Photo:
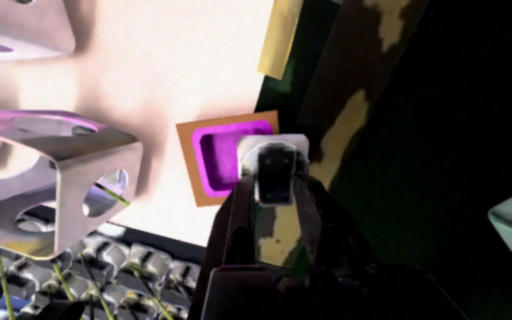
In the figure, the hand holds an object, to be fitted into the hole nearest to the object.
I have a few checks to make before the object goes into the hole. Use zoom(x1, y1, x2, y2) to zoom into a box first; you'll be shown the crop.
zoom(110, 50, 360, 300)
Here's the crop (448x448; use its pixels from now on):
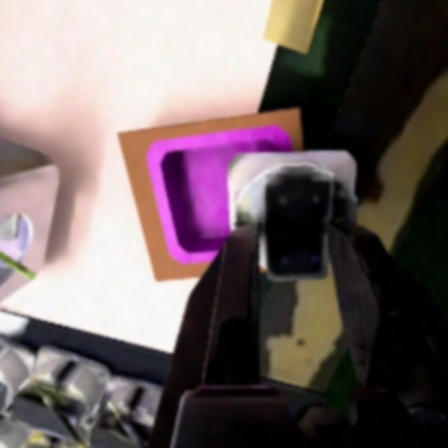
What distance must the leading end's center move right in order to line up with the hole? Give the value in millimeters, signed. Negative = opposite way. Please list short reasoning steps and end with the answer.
Leading end at (290, 207), hole at (225, 199)
Gap along the axis ≈ 6.3 mm
Pushed straight in, it lands at (290, 203)
Its miss has a component of 63.6 px right
Scale that way ≈ 2.25 px/mm
Offset = 63.6 / 2.25 = 28.3 mm
Answer: -28.3
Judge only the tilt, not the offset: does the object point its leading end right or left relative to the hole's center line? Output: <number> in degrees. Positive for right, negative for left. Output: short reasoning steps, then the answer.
Leading end at (290, 207)
50 mm back along its center line: (309, 270)
If it were straight, that would be at (298, 267)
The difference has a component of 10.9 px right
At about 3.78 px/mm, that's 10.9 / 3.78 = 2.9 mm
Its tail end leans asin(2.9 / 50) = 3° that way, so its leading end points left
Answer: -3
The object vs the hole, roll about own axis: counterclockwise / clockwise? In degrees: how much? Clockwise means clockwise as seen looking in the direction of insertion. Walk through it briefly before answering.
Across its leading end, its midline runs from (229, 209) to (351, 206)
Matched to the hole, that would run from (230, 215) to (351, 200)
So it's rolled about 6° clockwise
Answer: Clockwise, 6°
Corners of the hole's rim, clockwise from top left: (156, 152), (277, 137), (290, 243), (180, 254)
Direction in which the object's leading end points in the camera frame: [-0.01, -0.30, 0.96]
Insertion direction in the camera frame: [0.05, -0.28, 0.96]
